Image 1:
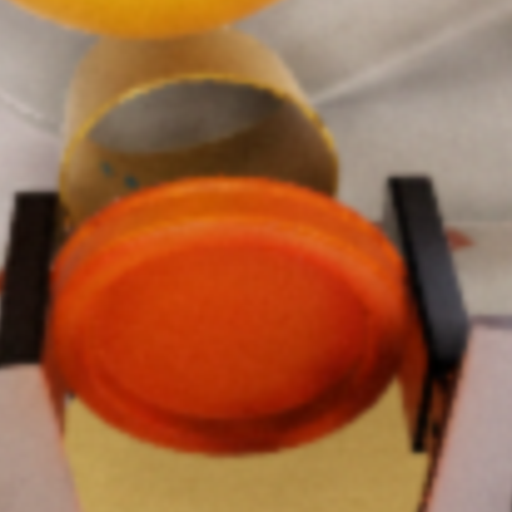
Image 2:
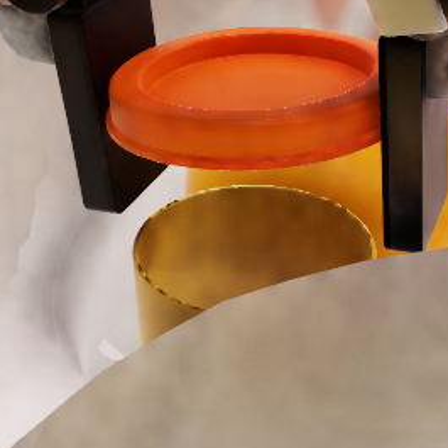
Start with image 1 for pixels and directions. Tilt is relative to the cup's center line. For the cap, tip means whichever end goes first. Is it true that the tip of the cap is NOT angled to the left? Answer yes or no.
yes
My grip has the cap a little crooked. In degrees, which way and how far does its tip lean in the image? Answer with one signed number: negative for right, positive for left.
-7°
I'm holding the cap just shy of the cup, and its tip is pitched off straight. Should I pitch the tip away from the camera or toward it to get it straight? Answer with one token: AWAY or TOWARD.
TOWARD
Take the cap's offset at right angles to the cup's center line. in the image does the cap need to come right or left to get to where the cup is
left
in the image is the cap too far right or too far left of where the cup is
too far right
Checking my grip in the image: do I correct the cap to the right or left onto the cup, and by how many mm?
Left, 0.7 mm
